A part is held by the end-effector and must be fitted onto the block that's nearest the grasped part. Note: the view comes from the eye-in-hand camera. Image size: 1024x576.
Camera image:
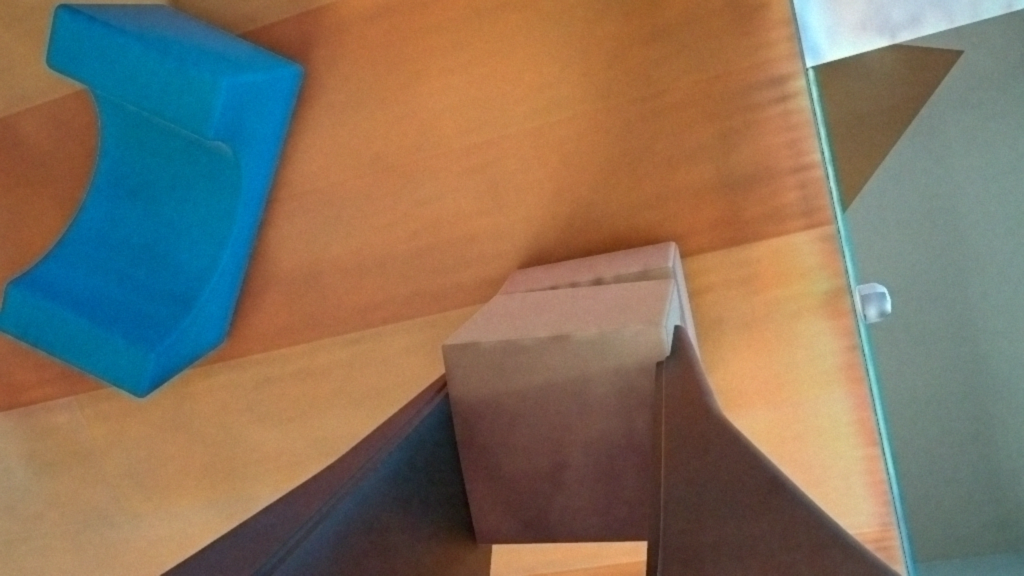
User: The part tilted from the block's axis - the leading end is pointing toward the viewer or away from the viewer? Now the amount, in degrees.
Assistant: 5° away

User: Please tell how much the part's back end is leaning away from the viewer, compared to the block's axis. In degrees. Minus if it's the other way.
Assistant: -5

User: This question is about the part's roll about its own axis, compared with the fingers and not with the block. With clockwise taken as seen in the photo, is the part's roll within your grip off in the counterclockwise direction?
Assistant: No

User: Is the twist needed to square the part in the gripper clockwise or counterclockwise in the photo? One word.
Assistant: counterclockwise

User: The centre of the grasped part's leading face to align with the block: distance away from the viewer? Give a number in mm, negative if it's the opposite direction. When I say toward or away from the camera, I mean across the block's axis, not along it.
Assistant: -0.3

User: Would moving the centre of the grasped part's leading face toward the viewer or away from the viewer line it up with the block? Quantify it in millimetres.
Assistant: 0.3 mm toward

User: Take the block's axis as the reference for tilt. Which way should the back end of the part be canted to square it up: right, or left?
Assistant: It should be canted right.

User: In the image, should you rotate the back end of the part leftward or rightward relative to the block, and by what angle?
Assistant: Rightward, 2°

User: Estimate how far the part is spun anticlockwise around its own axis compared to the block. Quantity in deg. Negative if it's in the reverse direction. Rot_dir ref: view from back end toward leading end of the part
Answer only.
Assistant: -5

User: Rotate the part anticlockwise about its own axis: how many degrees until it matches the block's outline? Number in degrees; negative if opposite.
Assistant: 5
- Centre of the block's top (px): [599, 363]
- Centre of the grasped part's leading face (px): [593, 373]
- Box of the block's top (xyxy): [490, 263, 708, 452]
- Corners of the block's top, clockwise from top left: [490, 296], [674, 263], [708, 429], [531, 452]
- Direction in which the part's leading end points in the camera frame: [0.22, -0.21, 0.95]
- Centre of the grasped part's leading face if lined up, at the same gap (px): [596, 372]
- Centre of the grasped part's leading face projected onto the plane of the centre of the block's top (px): [596, 363]
